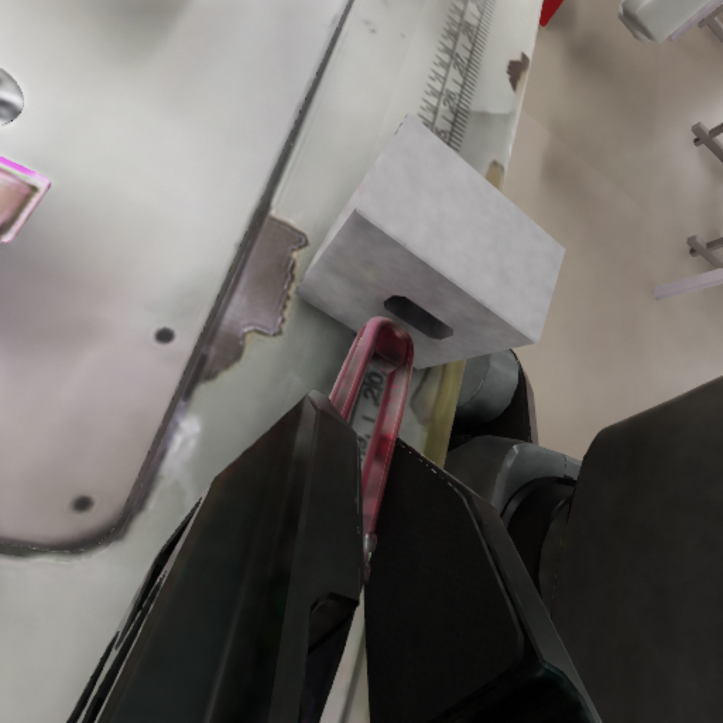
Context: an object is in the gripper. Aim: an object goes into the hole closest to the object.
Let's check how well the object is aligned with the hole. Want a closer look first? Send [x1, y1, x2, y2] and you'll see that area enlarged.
[290, 230, 510, 450]
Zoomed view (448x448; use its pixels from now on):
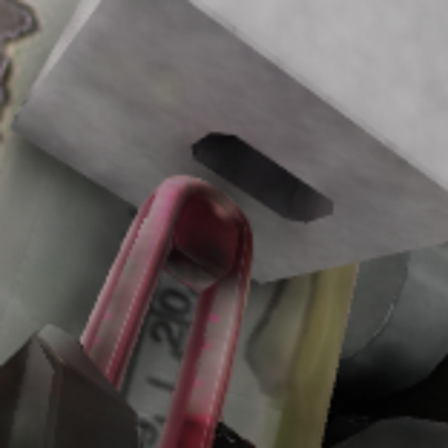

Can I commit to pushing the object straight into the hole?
Not yet. Tilt the object's tail end 5 degrees left and 23 degrees farther from the camera, pivoting on its leading end. Shift the object 6.4 mm right and 5.0 mm closer to the camera. Then push it straight in.

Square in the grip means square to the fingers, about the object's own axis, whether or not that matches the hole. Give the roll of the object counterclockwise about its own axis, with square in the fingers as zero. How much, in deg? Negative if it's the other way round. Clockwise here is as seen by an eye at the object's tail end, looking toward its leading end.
-1

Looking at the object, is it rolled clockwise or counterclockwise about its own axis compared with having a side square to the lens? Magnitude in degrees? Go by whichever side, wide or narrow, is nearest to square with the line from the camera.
clockwise, 25 degrees

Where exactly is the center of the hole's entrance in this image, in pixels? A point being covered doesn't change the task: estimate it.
(262, 180)

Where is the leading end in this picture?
(209, 198)

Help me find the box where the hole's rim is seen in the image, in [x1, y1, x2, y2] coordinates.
[192, 132, 333, 222]

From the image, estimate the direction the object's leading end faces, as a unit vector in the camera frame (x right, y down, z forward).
[0.26, -0.70, 0.67]

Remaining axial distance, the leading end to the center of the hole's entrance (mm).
4.0 mm

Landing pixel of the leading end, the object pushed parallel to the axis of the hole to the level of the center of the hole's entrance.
(218, 178)

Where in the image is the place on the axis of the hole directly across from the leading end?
(252, 201)
